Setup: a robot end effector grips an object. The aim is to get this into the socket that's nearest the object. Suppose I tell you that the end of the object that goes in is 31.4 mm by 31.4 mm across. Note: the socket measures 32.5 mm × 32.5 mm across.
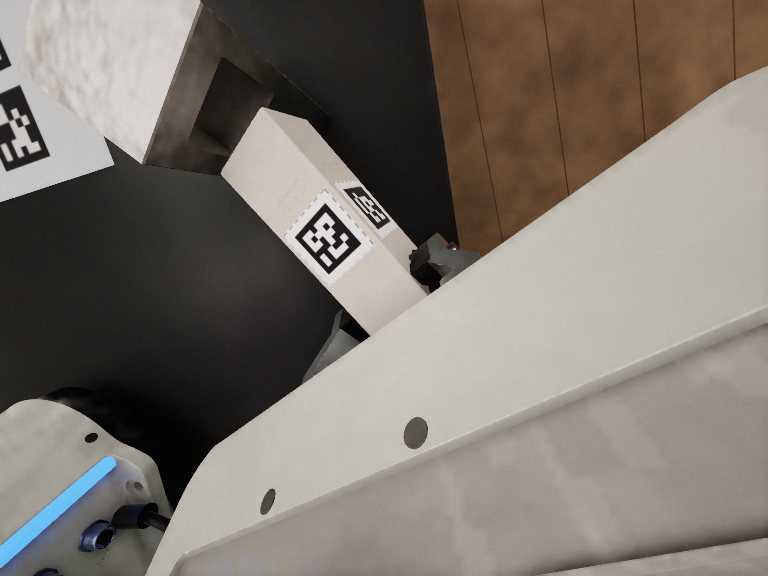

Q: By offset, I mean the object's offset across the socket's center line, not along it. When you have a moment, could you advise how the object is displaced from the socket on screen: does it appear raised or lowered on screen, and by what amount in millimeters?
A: Lowered, 1 mm
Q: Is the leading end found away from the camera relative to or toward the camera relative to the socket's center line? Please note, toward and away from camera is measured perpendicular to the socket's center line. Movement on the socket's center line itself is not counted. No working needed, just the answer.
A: Away
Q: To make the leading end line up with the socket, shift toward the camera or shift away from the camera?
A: Toward
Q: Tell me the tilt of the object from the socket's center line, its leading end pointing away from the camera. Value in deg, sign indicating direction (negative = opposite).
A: -4
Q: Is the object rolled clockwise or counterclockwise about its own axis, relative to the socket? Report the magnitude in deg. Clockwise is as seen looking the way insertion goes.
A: Counterclockwise, 9 degrees
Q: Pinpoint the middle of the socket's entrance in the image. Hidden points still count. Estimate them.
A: (233,117)
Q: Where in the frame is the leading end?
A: (265,144)
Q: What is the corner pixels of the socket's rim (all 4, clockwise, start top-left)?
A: (221,55), (274,93), (242,160), (185,145)
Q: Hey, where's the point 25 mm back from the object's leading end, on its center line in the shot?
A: (307,191)
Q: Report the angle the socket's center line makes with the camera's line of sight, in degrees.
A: 54 degrees
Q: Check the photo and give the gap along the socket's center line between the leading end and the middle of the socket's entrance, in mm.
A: 14 mm
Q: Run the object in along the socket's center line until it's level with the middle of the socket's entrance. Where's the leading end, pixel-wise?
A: (237,123)
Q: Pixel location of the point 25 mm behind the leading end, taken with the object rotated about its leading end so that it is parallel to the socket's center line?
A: (314,181)
